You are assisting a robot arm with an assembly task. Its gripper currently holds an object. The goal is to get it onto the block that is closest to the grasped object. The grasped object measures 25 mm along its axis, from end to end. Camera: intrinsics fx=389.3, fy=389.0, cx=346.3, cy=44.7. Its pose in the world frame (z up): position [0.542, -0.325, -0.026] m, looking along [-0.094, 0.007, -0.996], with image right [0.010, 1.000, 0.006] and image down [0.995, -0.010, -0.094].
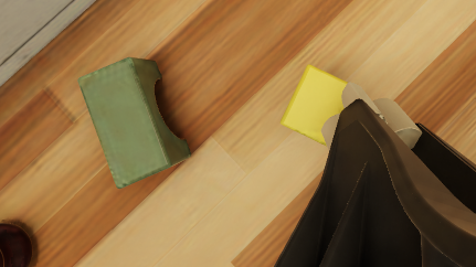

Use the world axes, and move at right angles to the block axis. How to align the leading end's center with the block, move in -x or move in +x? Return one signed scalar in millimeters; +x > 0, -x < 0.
-3.2

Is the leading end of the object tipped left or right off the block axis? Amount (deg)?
Hard to tell from this view: somewhere between 35° left and 19° right. A closer look or another angle would help.

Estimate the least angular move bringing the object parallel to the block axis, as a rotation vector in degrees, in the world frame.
[15, -23, 0]

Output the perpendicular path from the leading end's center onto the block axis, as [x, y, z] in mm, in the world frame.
[-3.2, -15.6, 0.0]

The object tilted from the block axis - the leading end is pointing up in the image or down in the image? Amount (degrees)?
Hard to tell from this view: somewhere between 36° up and 18° down. A closer look or another angle would help.

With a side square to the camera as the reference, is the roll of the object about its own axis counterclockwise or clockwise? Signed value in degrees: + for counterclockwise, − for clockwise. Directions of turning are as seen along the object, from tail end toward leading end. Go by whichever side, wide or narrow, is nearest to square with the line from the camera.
+31

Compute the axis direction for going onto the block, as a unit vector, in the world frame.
[0.00, 0.00, -1.00]

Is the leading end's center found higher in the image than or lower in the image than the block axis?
lower
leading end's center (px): (359, 116)
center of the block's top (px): (322, 107)
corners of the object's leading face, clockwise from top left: (348, 80), (397, 102), (368, 150), (319, 131)
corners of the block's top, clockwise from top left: (307, 63), (365, 90), (337, 151), (278, 124)
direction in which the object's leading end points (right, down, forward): [-0.27, -0.30, 0.92]
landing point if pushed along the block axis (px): (357, 114)
